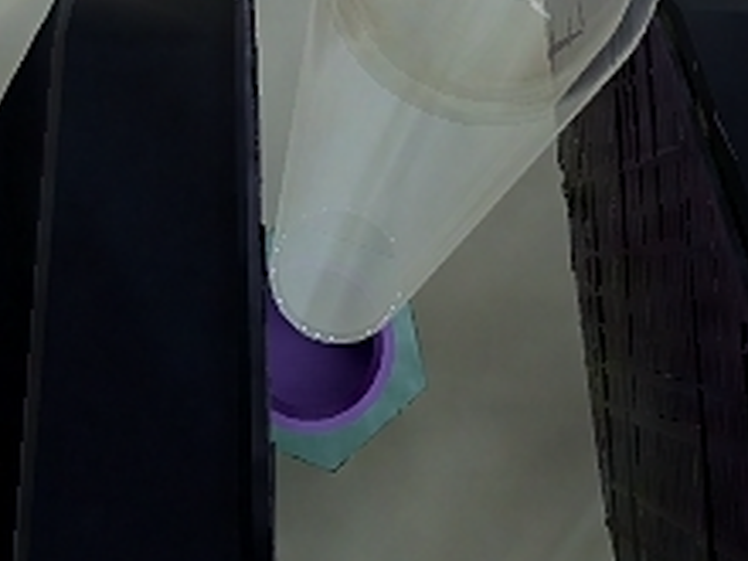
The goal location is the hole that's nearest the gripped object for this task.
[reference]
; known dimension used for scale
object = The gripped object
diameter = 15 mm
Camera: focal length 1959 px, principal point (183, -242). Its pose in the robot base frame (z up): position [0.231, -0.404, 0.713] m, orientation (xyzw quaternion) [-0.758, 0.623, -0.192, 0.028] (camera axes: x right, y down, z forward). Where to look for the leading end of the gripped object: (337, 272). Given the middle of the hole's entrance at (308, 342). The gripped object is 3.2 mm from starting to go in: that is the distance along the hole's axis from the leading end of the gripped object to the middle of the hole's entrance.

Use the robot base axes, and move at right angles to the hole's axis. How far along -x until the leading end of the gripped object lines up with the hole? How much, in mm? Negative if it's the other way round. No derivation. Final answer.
7.8
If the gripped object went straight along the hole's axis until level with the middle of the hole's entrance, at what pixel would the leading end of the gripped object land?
(337, 272)
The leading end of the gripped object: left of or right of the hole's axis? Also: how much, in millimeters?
right, 3.3 mm
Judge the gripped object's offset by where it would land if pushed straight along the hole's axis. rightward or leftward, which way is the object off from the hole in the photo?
rightward
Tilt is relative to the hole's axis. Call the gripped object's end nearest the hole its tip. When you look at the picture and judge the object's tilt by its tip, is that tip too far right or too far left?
The tip is too far left.
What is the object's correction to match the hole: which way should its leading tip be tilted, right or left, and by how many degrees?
Right, 2.0 degrees
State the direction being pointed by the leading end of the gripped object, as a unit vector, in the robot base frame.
[0.00, -0.29, -0.96]
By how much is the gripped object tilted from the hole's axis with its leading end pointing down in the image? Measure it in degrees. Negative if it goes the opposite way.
3.4
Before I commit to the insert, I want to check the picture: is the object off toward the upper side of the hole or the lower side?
It's off toward the upper side in the picture.
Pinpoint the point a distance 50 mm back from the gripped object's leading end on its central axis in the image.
(363, 218)
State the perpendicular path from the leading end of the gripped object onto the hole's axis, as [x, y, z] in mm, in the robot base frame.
[-7.8, 1.9, -1.1]
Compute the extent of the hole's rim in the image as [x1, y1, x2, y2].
[235, 266, 382, 420]
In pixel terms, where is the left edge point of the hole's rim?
(234, 342)
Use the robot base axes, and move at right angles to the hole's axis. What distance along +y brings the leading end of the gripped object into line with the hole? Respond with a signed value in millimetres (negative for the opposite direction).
1.9
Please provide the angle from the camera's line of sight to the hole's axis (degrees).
0.3 deg
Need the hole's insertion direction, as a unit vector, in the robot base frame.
[0.06, -0.31, -0.95]
